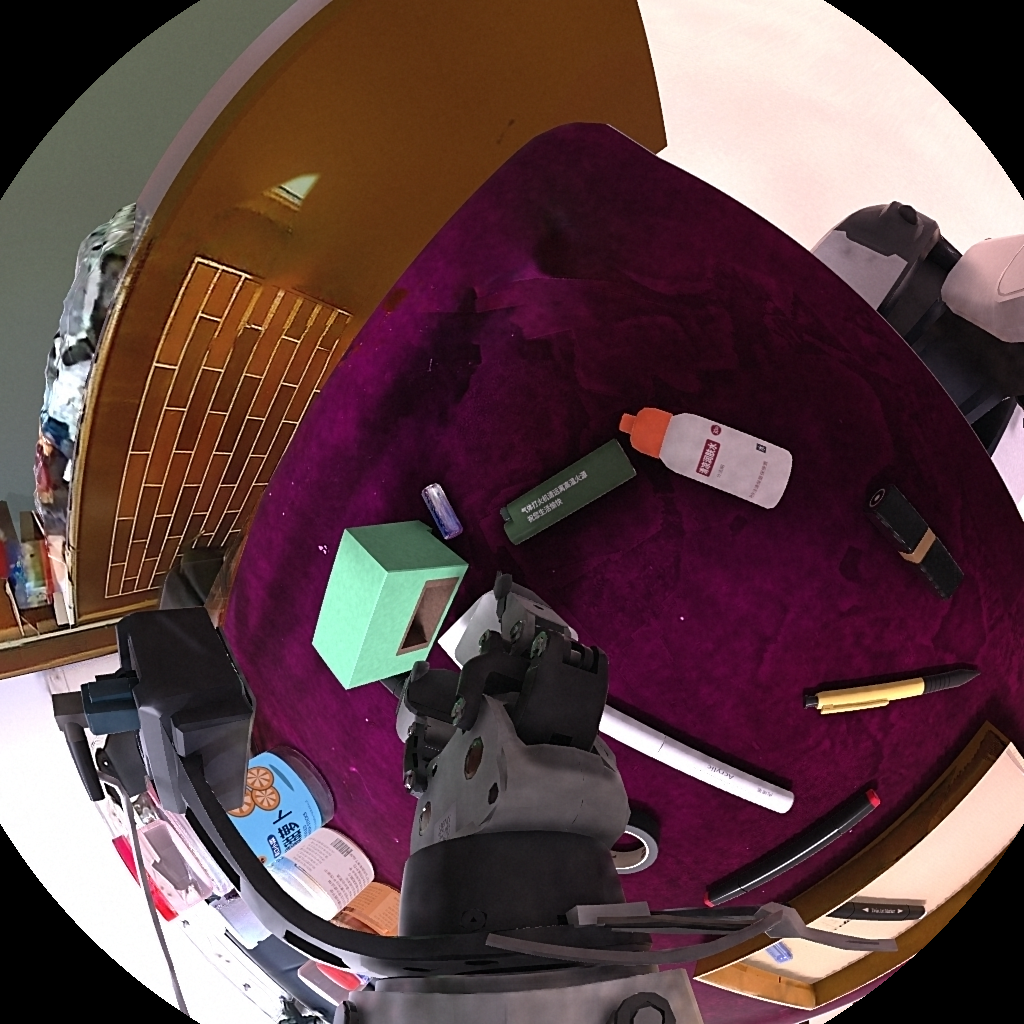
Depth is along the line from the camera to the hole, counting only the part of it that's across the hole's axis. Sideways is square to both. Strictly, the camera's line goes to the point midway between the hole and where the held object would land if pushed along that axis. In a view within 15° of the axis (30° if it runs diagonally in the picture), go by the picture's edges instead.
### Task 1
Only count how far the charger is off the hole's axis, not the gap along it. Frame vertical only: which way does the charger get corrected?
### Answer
Toward the bottom

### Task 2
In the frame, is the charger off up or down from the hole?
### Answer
up

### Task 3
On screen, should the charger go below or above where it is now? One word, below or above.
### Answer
below

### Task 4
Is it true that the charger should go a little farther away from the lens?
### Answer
Yes

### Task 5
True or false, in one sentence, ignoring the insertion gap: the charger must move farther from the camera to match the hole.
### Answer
True, it must move farther from the camera.

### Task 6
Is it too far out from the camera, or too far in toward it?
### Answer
Too far in toward the camera, 16 mm.

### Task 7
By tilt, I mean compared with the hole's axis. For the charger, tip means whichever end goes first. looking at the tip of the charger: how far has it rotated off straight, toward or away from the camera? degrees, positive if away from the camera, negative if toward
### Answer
-4°

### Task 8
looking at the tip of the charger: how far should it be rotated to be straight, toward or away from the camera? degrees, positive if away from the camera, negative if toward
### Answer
+4°
